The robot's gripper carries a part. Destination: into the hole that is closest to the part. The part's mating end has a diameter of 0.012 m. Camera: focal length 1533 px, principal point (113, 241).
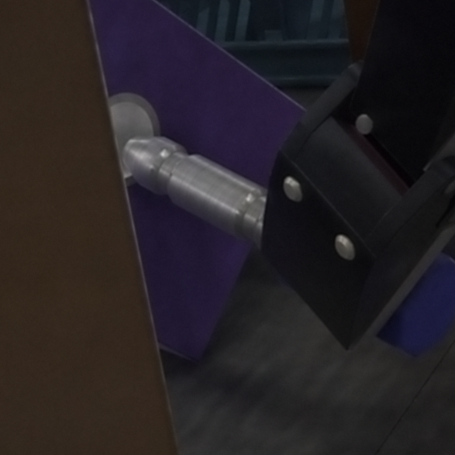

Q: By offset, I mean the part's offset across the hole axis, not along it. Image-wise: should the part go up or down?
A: Up
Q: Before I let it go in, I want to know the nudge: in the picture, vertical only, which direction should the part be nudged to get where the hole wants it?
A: Up
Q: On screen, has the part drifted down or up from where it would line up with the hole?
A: Down
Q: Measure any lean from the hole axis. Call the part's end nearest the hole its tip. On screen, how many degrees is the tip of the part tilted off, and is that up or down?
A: 11°, up
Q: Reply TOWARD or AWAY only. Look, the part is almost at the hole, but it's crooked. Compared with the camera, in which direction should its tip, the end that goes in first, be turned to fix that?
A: AWAY
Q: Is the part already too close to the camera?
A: No
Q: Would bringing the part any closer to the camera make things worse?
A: No
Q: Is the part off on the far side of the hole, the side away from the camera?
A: Yes
